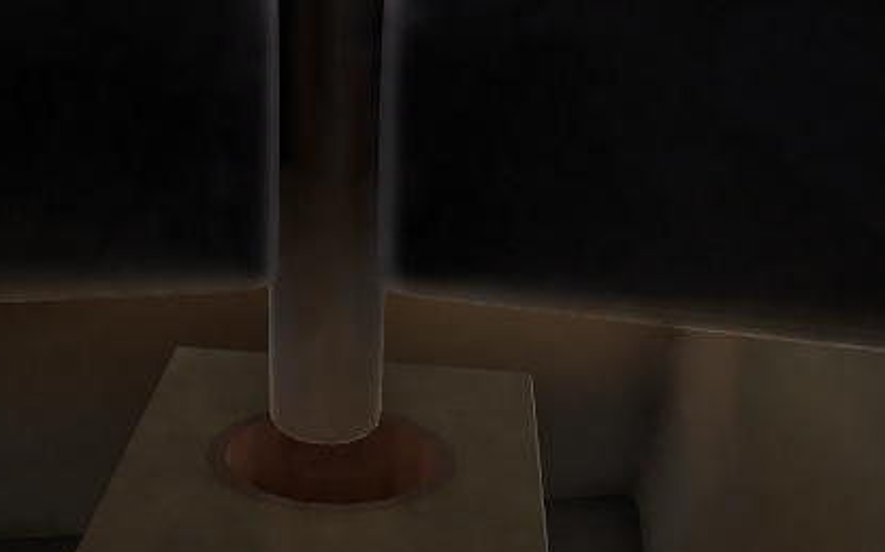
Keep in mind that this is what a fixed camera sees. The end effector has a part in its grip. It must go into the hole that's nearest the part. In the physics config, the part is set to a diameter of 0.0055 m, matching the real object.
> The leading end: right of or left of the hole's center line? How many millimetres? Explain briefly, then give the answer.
Leading end at [326, 423], hole at [333, 455]
Gap along the axis ≈ 2.1 mm
Pushed straight in, it lands at [325, 460]
Its miss has a component of 7.9 px left
Scale that way ≈ 19.44 px/mm
Offset = 7.9 / 19.44 = 0.4 mm
=> Left, 0.4 mm
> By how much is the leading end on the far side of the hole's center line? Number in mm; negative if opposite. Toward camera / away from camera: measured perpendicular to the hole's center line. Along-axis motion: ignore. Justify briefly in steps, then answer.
Leading end at [326, 423], hole at [333, 455]
Gap along the axis ≈ 2.1 mm
Pushed straight in, it lands at [325, 460]
Its miss has a component of 4.8 px towards the camera
Scale that way ≈ 8.46 px/mm
Offset = 4.8 / 8.46 = 0.6 mm
=> -0.6
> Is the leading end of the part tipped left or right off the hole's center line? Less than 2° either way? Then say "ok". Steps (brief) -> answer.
Leading end at [326, 423]
20 mm back along its center line: [330, 24]
If it were straight, that would be at [336, 21]
The difference has a component of 5.6 px left
At about 22.87 px/mm, that's 5.6 / 22.87 = 0.2 mm
Its rear end leans asin(0.2 / 20) = 1° that way, so its leading end points right
=> ok
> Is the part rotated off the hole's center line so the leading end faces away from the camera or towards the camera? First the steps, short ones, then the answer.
Leading end at [326, 423]
20 mm back along its center line: [330, 24]
If it were straight, that would be at [336, 21]
The difference has a component of 3.6 px towards the camera
At about 4.0 px/mm, that's 3.6 / 4.0 = 0.9 mm
Its rear end leans asin(0.9 / 20) = 3° that way, so its leading end points away from the camera
=> Away
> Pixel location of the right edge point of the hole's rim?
[437, 459]
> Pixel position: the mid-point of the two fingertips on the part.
[344, 150]
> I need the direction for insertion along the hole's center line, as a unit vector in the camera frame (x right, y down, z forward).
[-0.12, 0.88, 0.46]
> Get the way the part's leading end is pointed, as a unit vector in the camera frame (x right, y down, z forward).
[-0.12, 0.86, 0.50]
